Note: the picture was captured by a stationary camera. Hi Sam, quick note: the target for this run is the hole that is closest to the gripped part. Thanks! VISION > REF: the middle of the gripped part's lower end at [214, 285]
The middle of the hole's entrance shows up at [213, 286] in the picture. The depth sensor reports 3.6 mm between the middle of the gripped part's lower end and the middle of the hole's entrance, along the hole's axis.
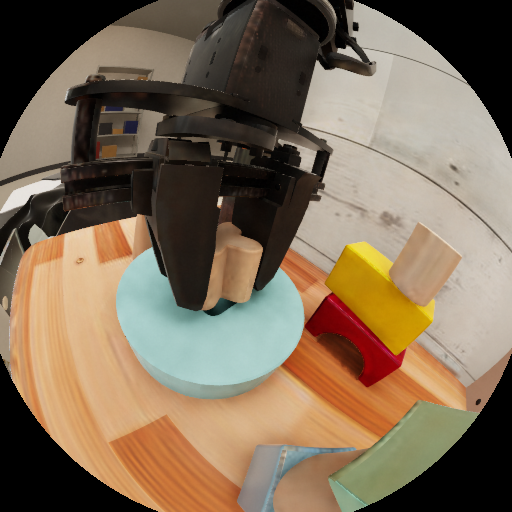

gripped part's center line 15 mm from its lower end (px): [218, 257]
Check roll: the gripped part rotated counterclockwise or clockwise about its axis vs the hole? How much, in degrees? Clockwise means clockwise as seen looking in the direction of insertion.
23° clockwise
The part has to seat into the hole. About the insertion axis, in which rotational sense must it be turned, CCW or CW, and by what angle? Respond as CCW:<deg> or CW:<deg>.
CCW:23
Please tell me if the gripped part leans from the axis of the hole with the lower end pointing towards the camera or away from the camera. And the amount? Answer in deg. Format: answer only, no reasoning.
4° towards
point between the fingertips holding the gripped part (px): [218, 281]
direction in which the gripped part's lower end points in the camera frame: [-0.21, 0.85, 0.49]
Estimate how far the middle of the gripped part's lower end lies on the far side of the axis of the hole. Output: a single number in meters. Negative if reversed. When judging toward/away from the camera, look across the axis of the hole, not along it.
-0.0028
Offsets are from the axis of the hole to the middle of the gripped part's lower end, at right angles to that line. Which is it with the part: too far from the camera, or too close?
Too close to the camera, 2.8 mm.
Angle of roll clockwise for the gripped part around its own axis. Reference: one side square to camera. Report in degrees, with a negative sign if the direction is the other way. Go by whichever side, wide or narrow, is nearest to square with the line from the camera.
-24
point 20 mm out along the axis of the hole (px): [220, 252]
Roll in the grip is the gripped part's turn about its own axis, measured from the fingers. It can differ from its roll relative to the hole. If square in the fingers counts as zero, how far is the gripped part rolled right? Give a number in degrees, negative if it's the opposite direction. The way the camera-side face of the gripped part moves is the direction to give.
-10
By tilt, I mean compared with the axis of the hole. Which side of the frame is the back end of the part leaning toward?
Left
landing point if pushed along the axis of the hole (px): [213, 291]
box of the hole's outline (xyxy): [174, 262, 252, 319]
